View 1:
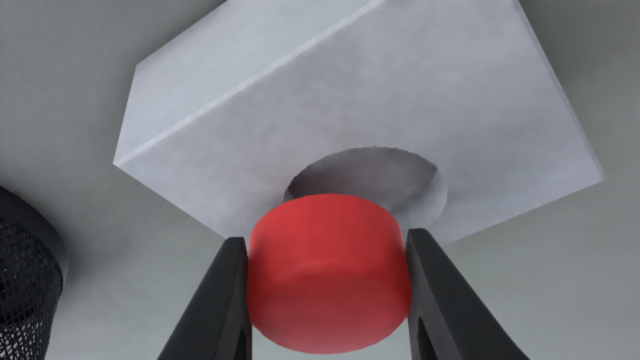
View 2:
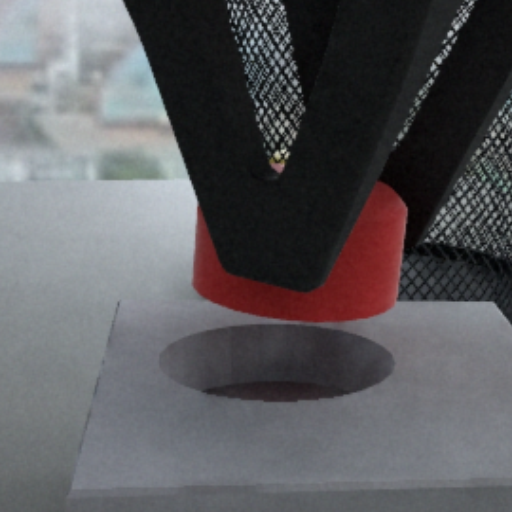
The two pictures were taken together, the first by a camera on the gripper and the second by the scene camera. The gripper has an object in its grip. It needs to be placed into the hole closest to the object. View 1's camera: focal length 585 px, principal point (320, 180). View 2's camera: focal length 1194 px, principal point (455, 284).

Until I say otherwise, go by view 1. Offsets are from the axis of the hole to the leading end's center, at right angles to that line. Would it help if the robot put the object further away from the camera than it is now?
No

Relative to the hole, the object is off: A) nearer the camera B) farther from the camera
B

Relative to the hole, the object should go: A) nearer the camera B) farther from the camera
A

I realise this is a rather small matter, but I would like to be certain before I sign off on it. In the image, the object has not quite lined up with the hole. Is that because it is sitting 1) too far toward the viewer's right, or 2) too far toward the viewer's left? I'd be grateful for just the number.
2

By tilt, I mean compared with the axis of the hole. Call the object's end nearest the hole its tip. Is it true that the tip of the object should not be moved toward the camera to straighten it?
No
